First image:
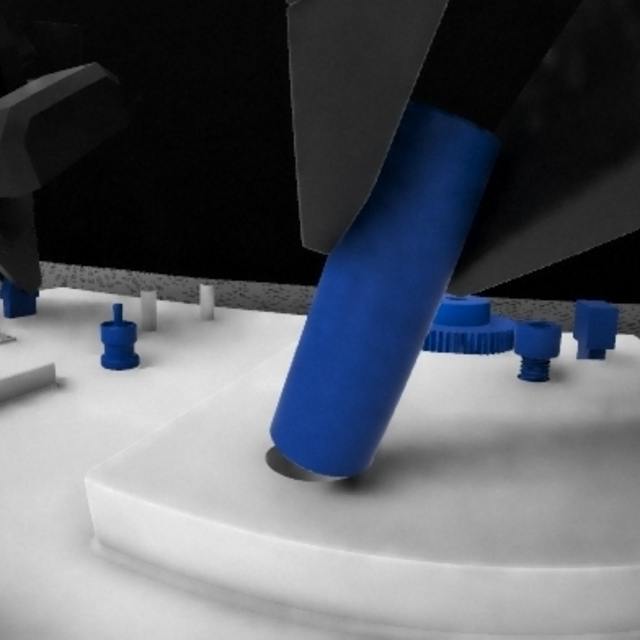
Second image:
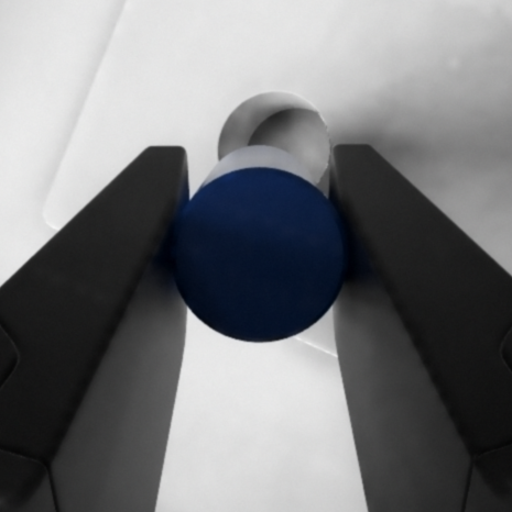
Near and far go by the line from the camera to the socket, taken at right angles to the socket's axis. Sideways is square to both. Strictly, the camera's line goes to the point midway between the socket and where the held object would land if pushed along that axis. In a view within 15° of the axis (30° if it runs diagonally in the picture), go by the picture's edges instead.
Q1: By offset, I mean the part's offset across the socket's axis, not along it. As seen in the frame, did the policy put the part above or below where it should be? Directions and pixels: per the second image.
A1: Below
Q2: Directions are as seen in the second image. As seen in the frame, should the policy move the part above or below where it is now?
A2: Above
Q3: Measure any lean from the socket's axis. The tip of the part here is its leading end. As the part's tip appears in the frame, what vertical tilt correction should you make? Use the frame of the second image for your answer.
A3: Tip tilted down
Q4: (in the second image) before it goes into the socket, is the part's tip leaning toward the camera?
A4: no
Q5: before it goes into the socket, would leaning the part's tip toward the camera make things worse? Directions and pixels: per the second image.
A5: no
